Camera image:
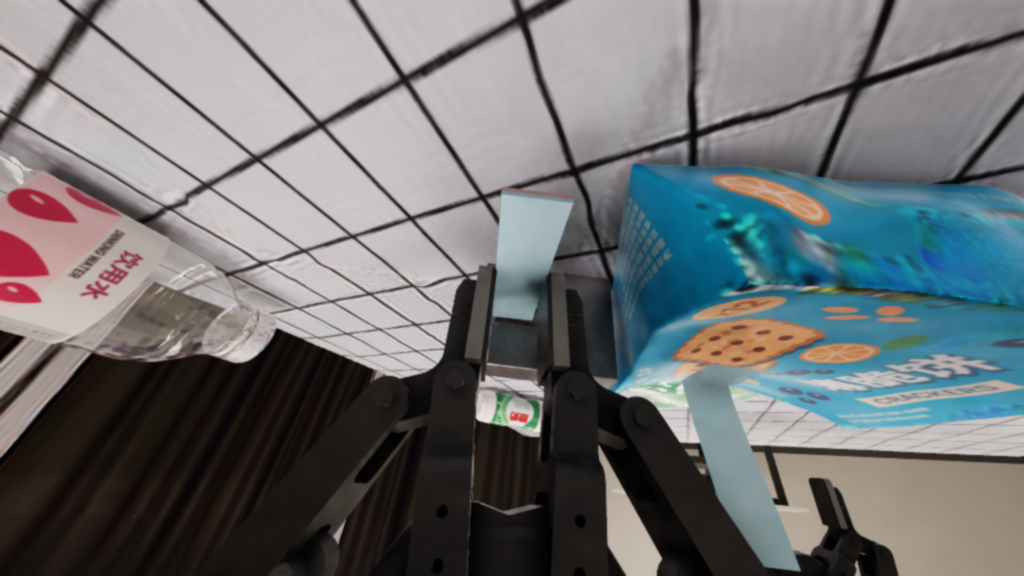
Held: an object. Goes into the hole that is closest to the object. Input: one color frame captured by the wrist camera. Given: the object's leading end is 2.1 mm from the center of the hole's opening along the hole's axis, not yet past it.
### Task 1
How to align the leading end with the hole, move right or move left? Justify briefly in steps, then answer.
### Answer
Leading end at (512, 315), hole at (519, 318)
Gap along the axis ≈ 2.1 mm
Pushed straight in, it lands at (512, 317)
Its miss has a component of 7.1 px left
Scale that way ≈ 2.09 px/mm
Offset = 7.1 / 2.09 = 3.4 mm
So: right
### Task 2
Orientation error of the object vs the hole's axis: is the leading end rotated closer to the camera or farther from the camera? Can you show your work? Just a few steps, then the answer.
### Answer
If it were straight, the object would be seen about 28° from end-on
It's seen about 25° from end-on
Its tail end leans 28 - 25 = 3° closer to the camera, so its leading end points farther from the camera
So: farther
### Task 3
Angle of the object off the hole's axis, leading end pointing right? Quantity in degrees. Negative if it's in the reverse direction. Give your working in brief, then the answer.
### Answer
Leading end at (512, 315)
50 mm back along its center line: (525, 253)
If it were straight, that would be at (523, 247)
The difference has a component of 2.9 px right
At about 2.97 px/mm, that's 2.9 / 2.97 = 1.0 mm
Its tail end leans asin(1.0 / 50) = 1° that way, so its leading end points left
So: -1
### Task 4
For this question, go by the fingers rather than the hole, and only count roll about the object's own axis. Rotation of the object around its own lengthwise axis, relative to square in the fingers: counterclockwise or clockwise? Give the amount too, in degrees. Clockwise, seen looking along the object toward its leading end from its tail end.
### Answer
1° clockwise
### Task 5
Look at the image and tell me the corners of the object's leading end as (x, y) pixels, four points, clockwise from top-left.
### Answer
(492, 309), (532, 314), (532, 320), (491, 316)
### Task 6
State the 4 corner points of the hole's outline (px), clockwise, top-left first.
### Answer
(496, 308), (543, 314), (542, 328), (494, 322)
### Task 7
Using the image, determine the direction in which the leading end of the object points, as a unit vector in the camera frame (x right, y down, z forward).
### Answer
[-0.09, 0.49, 0.87]
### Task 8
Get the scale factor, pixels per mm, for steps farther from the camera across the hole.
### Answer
1.9
